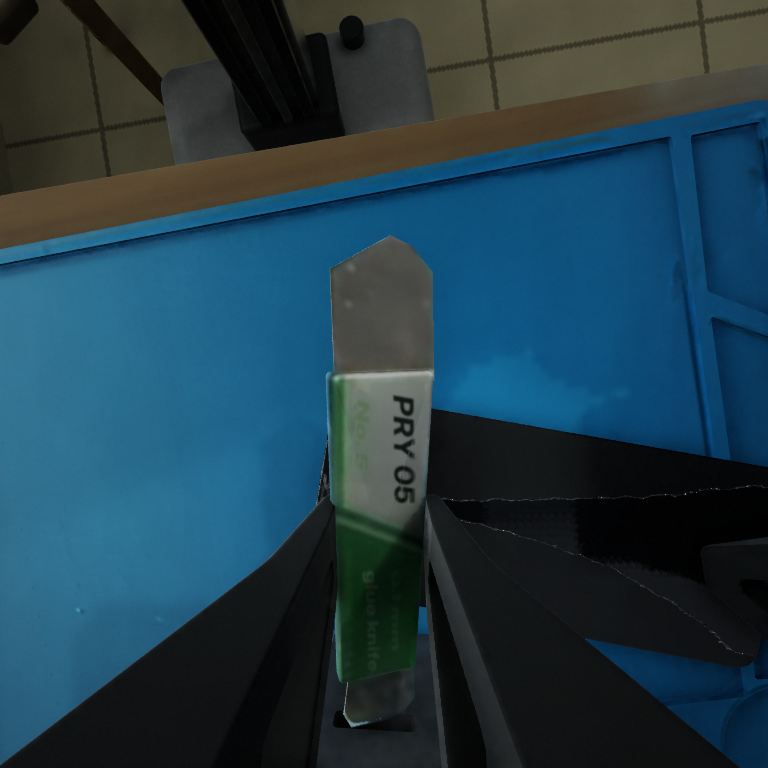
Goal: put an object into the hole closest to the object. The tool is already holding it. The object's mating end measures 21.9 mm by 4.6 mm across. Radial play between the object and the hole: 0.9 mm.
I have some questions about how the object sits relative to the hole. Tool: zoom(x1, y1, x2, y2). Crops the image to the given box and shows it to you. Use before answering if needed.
zoom(160, 328, 600, 768)
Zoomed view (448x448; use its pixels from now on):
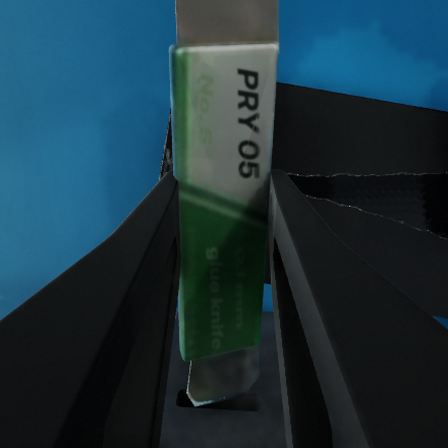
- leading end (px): [221, 401]
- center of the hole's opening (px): [220, 400]
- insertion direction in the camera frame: [-0.02, 1.00, 0.05]
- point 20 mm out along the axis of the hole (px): [221, 328]
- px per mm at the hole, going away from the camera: 2.8
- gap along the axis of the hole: 0.1 cm
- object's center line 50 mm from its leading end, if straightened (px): [225, 219]
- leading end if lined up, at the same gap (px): [220, 396]
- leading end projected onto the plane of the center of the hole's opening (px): [221, 405]
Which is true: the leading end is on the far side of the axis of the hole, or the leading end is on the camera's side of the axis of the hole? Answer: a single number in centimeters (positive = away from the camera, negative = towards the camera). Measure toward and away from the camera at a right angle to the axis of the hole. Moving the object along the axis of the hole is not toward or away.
-0.2
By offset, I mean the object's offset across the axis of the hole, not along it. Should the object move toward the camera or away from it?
away
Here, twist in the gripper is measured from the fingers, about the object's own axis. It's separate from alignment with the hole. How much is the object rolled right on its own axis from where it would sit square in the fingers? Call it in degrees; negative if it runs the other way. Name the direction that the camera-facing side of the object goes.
+19
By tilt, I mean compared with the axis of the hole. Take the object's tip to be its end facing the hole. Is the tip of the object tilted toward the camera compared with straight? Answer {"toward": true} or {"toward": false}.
{"toward": false}
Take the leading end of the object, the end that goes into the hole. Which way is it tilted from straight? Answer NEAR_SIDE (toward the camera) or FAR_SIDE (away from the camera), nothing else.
FAR_SIDE
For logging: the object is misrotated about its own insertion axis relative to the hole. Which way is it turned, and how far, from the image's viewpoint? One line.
counterclockwise 22 degrees
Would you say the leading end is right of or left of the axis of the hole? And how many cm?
0.0 cm
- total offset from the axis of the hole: 0.2 cm
